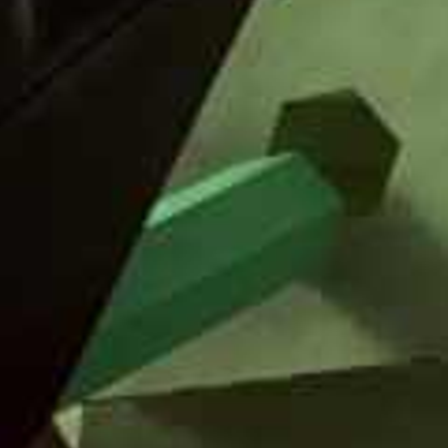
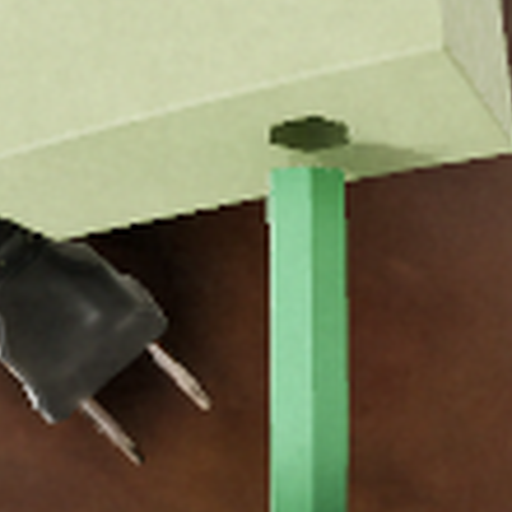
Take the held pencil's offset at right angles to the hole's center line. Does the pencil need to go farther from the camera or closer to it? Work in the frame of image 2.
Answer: Closer to the camera, by 3 mm.
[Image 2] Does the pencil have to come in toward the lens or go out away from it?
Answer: in
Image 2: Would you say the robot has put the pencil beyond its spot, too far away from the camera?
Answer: Yes
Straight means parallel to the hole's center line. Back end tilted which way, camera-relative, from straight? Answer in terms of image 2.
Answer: Away from the camera.
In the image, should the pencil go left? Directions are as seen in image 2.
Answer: No
